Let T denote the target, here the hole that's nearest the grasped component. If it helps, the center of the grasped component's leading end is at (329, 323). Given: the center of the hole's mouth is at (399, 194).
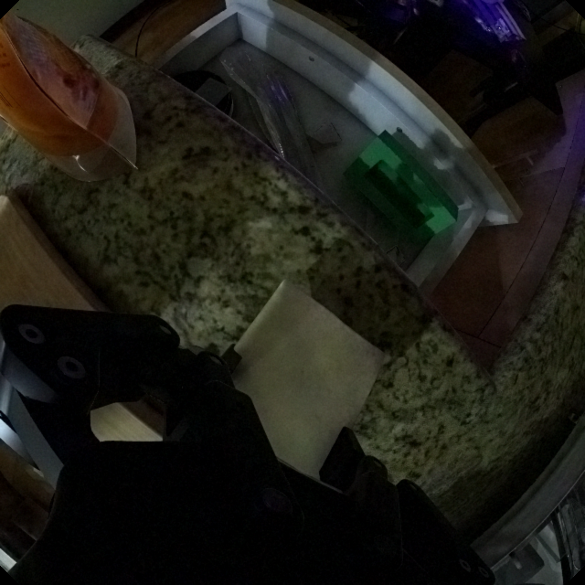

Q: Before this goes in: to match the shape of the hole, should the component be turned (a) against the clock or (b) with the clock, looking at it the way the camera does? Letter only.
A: b
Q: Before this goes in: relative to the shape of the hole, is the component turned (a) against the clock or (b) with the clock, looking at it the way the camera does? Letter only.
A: a
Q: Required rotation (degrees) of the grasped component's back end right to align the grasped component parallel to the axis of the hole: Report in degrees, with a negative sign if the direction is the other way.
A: -1
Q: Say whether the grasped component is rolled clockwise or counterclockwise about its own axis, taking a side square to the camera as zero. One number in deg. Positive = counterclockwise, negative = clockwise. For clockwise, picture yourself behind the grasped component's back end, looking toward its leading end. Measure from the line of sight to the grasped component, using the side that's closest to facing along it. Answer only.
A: -13
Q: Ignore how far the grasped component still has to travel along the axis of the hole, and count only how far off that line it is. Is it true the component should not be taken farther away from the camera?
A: No
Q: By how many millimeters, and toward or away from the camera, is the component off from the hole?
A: 4 mm toward the camera.
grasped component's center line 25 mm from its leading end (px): (309, 359)
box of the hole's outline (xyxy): [362, 157, 436, 229]
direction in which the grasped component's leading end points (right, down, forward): [0.49, -0.69, 0.53]
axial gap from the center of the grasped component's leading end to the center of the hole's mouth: 164 mm
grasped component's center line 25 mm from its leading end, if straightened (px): (308, 359)
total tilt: 1°
